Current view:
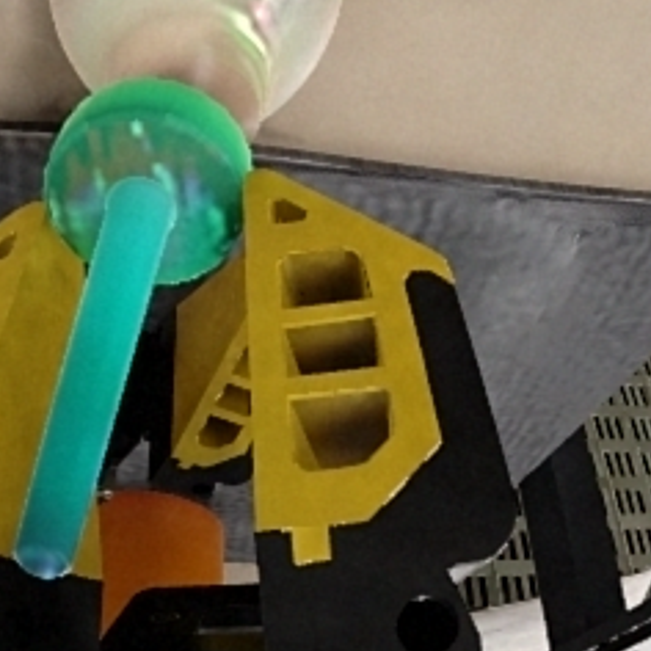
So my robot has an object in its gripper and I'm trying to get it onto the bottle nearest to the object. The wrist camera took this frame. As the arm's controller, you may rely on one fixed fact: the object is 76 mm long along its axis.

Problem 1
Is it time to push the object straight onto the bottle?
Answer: No. Swing the object's rear end 6 degrees right and 12 degrees farther from the camera, pivoting on its leading end. Shift the object 4.6 mm right and 6.6 mm closer to the camera. Then push it straight on.
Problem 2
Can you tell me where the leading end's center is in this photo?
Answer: (154, 166)
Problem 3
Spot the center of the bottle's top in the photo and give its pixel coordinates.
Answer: (186, 116)
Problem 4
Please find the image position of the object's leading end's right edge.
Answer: (252, 179)
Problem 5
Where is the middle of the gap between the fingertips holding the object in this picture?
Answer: (156, 201)
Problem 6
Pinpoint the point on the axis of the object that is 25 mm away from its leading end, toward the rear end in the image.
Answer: (125, 255)
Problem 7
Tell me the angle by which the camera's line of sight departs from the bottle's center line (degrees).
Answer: 38
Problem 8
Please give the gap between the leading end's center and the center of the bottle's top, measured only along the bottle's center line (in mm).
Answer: 5.5
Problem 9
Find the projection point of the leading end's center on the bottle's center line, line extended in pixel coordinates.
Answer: (185, 137)
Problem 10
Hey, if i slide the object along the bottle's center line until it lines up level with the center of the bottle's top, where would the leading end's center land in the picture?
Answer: (156, 145)
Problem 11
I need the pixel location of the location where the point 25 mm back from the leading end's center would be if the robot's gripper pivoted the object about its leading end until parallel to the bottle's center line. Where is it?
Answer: (143, 284)
